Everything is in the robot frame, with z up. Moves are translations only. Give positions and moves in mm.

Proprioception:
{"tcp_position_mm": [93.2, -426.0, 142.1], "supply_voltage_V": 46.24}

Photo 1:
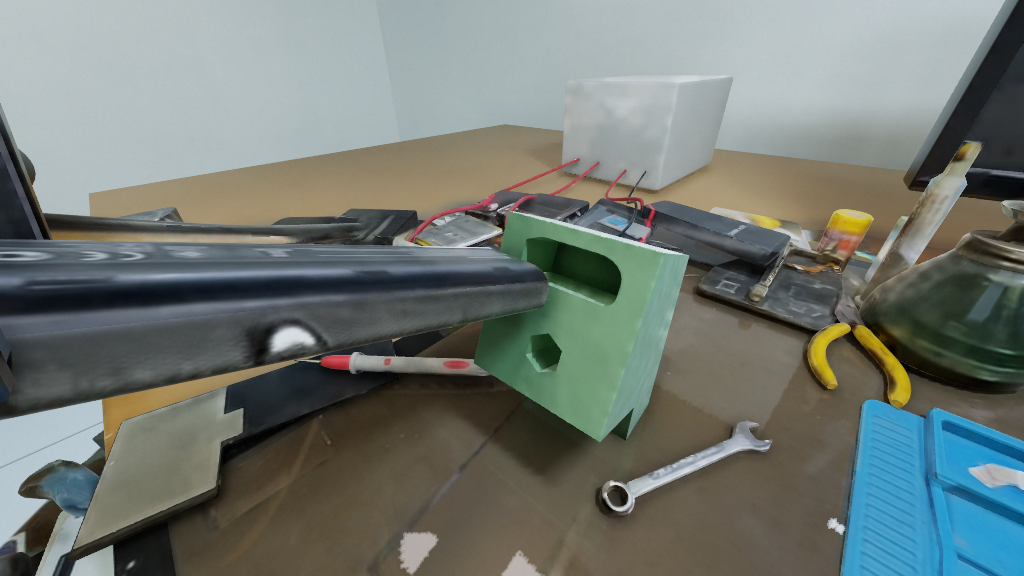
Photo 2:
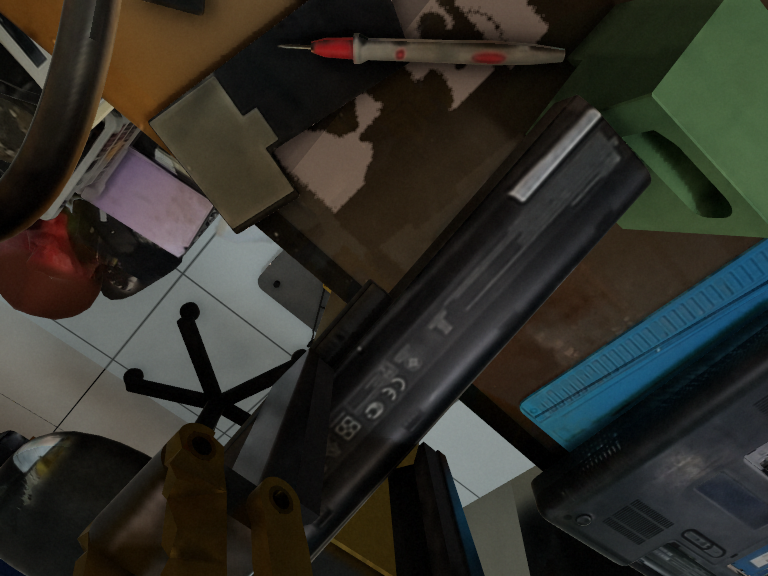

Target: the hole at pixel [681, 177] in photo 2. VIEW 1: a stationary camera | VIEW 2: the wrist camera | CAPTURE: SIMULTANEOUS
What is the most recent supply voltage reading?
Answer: 46.24 V
